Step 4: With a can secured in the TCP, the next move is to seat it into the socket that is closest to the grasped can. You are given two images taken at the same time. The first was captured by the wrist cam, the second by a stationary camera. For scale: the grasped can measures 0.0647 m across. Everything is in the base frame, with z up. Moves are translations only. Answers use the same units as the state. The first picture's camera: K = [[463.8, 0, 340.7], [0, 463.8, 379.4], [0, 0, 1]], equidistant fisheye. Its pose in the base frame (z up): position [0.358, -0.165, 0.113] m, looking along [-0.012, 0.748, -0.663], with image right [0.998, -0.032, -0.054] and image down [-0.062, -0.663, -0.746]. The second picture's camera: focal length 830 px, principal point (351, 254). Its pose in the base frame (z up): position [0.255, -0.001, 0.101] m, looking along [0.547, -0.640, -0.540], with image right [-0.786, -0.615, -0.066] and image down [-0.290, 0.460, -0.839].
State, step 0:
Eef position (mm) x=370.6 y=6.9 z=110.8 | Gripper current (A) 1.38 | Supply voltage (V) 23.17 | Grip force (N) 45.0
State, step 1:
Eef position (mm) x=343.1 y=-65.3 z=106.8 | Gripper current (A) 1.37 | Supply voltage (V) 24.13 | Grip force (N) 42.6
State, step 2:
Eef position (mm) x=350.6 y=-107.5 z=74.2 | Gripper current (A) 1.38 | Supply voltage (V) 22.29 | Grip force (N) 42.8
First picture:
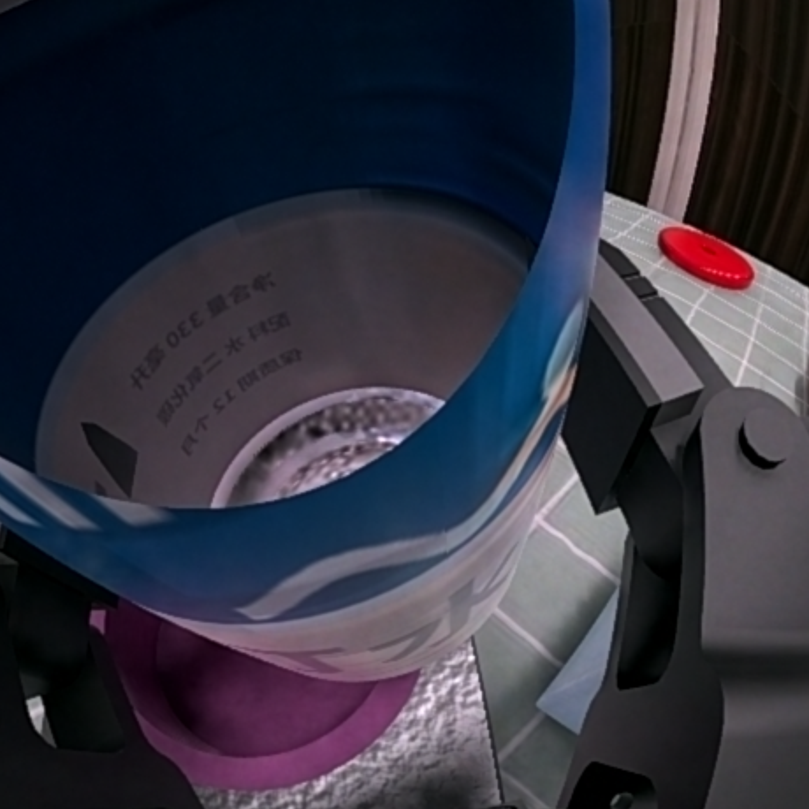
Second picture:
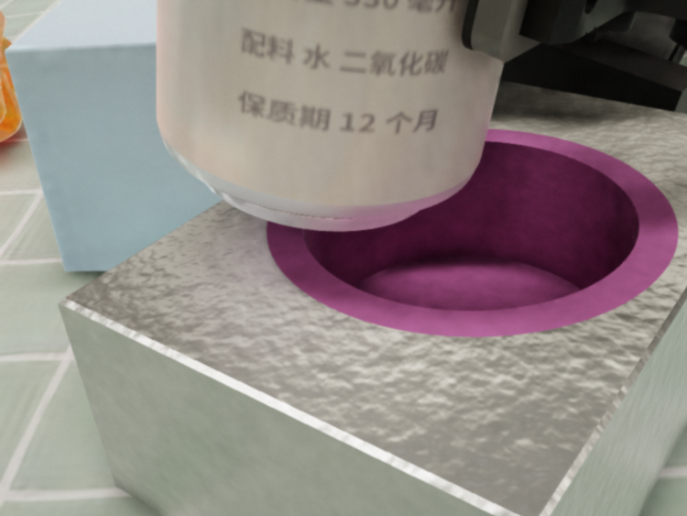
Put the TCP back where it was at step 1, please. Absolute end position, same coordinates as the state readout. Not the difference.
x=343.1 y=-65.3 z=106.8
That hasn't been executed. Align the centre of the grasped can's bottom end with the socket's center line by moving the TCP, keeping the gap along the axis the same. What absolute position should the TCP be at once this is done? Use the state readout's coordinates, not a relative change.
x=322.6 y=-120.6 z=74.2
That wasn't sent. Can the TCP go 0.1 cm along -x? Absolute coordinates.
x=349.6 y=-107.5 z=74.2
